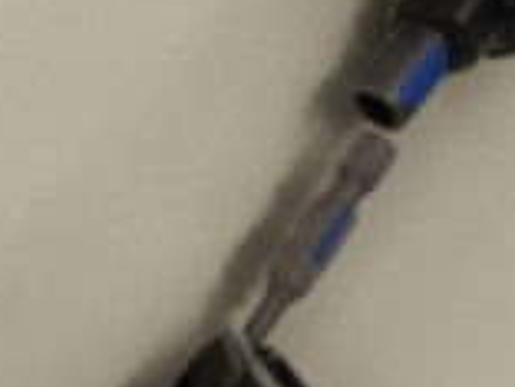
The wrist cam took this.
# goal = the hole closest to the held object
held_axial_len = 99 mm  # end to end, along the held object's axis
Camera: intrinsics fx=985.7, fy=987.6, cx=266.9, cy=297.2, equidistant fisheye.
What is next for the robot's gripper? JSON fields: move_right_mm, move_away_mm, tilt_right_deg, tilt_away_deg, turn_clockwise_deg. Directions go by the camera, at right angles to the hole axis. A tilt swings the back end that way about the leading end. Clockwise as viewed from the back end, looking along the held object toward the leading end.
{"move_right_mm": -3.5, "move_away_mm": 0.7, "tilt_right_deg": -4, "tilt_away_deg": -6, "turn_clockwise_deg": 0}
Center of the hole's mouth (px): (374, 109)
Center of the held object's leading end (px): (381, 140)
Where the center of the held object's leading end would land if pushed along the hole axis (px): (394, 122)
